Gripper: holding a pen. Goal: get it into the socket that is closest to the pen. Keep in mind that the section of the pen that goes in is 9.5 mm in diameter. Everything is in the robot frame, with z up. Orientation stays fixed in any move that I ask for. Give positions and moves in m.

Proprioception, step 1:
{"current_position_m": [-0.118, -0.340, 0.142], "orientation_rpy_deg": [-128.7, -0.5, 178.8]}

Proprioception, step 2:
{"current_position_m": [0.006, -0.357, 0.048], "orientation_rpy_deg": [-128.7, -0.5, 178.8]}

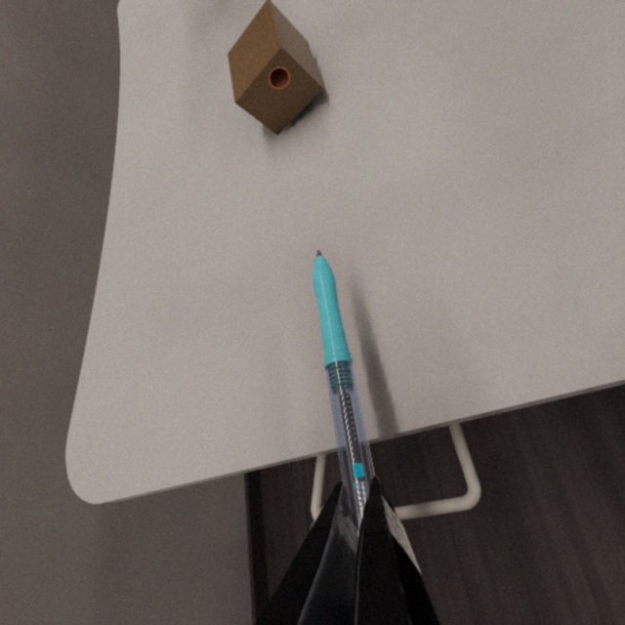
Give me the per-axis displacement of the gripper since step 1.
[0.124, -0.017, -0.094]
